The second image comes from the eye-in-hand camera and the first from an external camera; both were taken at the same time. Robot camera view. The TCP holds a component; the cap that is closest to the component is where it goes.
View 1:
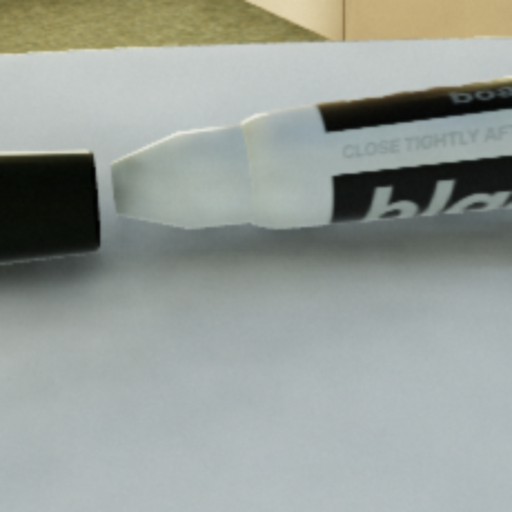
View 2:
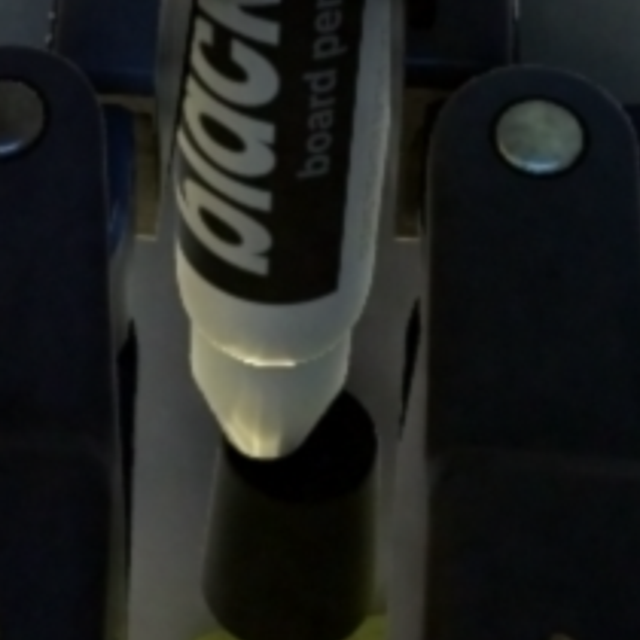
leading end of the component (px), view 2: (266, 422)
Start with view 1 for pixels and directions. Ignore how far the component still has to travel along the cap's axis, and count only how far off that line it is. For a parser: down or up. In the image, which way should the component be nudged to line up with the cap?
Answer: down
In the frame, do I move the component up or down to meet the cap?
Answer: down
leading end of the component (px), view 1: (113, 188)
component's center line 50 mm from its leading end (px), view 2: (285, 46)
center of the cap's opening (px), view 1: (94, 201)
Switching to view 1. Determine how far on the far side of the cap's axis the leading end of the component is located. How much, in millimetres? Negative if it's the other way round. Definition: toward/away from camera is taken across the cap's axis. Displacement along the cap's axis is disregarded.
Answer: 3.0
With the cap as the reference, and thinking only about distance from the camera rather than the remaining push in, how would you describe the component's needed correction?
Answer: Closer to the camera
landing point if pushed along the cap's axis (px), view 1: (94, 190)
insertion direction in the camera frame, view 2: [-0.03, 0.78, 0.62]
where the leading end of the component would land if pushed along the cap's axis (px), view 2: (264, 440)
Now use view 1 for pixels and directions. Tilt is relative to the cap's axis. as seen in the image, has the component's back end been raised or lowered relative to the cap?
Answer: it's been raised.
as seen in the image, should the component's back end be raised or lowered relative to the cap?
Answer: it should be lowered.
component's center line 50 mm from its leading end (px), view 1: (491, 144)
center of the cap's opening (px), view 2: (300, 439)
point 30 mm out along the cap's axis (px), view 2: (318, 224)
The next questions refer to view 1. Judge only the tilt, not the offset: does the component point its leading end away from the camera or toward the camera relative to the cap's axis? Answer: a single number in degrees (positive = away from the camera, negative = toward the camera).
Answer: 0
